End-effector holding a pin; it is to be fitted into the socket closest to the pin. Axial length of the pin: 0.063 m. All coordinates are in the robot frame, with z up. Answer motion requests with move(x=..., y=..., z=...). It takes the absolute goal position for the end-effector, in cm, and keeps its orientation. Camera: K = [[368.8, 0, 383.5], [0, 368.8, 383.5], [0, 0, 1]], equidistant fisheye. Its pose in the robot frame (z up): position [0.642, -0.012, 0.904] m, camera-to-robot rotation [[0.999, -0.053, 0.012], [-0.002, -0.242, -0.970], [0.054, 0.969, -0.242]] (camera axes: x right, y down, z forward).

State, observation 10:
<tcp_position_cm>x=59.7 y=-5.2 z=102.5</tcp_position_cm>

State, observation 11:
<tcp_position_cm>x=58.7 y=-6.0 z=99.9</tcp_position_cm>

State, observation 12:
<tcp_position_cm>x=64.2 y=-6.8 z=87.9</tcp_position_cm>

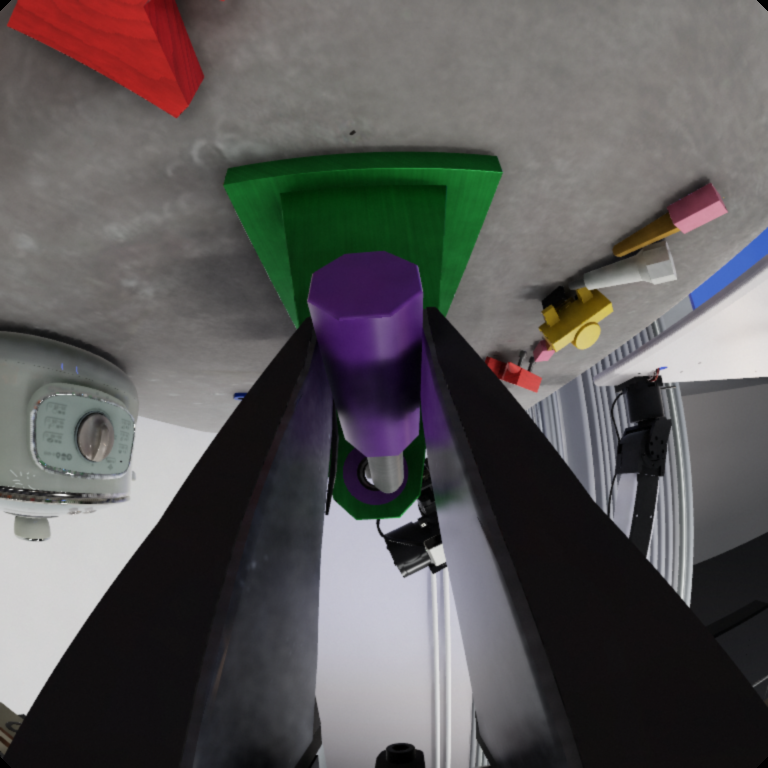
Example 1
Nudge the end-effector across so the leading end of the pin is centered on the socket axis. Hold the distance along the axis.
move(x=63.9, y=-6.8, z=87.6)
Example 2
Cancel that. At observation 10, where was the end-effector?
x=59.7 y=-5.2 z=102.5
